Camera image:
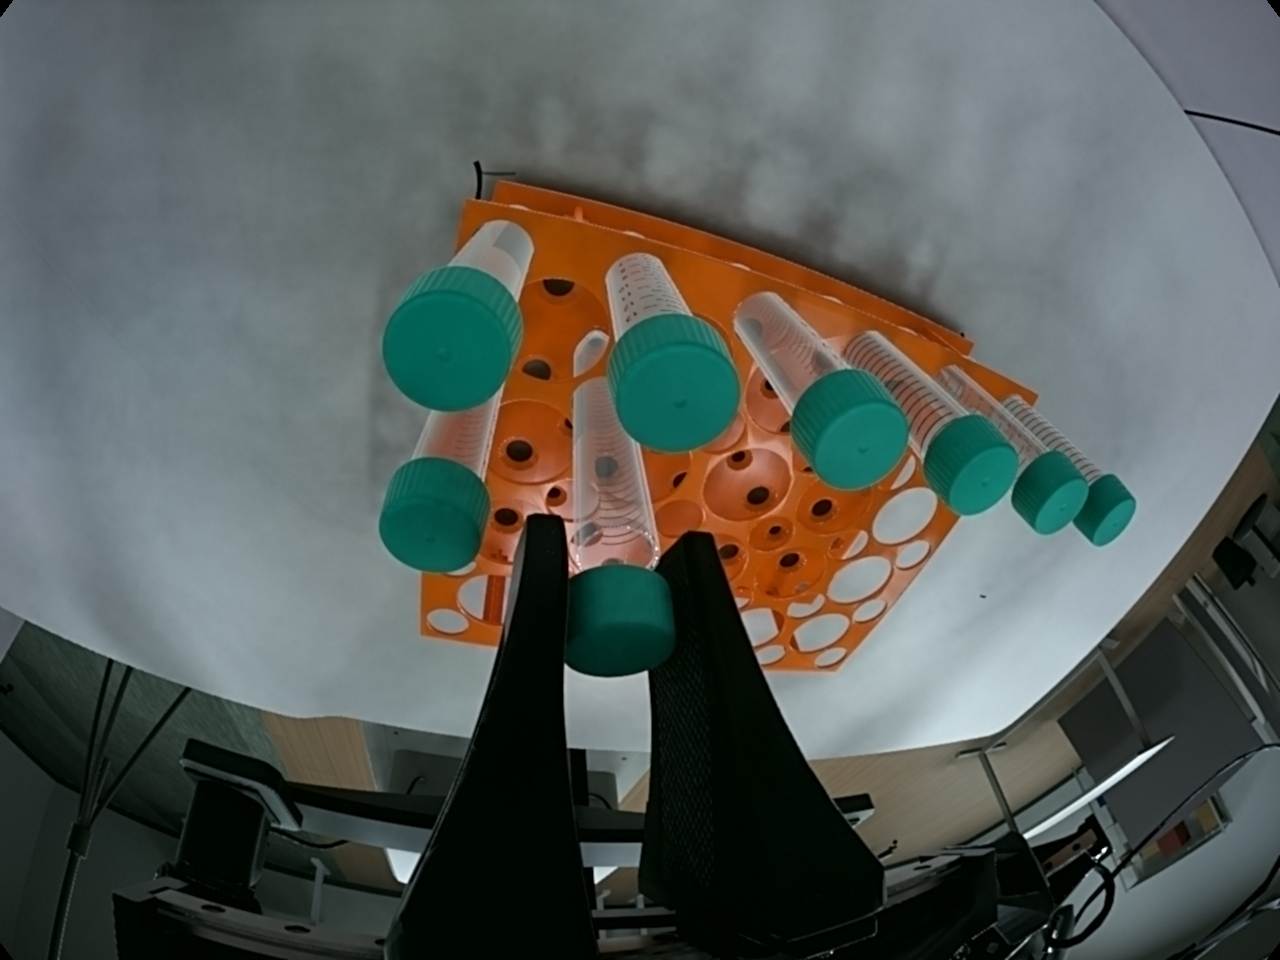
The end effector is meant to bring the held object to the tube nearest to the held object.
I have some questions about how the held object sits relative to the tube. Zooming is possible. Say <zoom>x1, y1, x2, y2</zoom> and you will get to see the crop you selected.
<zoom>470, 490, 700, 720</zoom>
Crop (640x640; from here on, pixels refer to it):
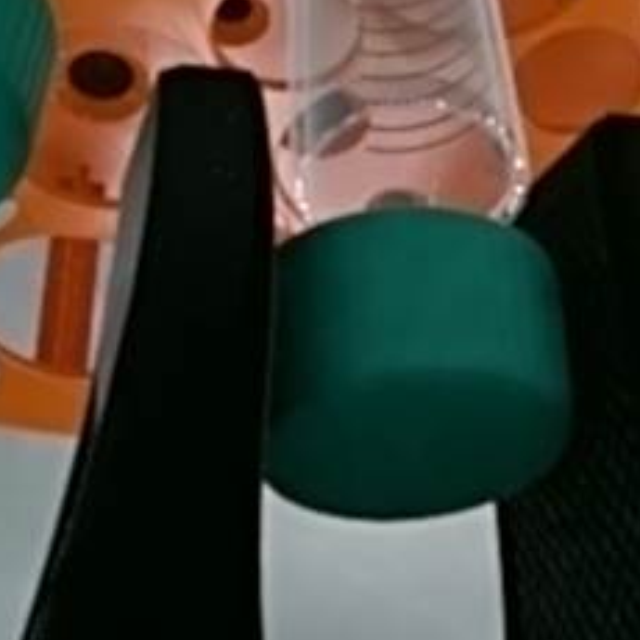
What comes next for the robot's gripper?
Tilt the held object's back end 5.8° towards the camera, pivoting on its leading end. Shift the held object 1.8 mm right and 1.7 mm towards the camera. Then push it straight on.
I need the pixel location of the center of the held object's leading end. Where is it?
[394, 305]
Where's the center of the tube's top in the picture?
[410, 186]
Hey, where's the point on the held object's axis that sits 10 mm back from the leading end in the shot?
[411, 436]
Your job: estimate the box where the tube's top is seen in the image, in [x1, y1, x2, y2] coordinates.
[290, 97, 529, 266]
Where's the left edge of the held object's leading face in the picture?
[232, 322]
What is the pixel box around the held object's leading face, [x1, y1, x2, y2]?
[231, 202, 556, 391]
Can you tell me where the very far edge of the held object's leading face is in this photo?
[403, 389]
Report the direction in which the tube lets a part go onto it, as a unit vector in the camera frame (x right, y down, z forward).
[-0.10, -0.60, 0.79]
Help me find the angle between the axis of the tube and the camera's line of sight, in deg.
45.2
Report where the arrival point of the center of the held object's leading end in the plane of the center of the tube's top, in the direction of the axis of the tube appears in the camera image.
[386, 205]
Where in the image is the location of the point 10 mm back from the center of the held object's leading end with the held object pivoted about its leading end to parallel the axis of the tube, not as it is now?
[406, 428]
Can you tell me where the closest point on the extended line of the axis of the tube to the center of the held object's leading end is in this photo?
[421, 285]
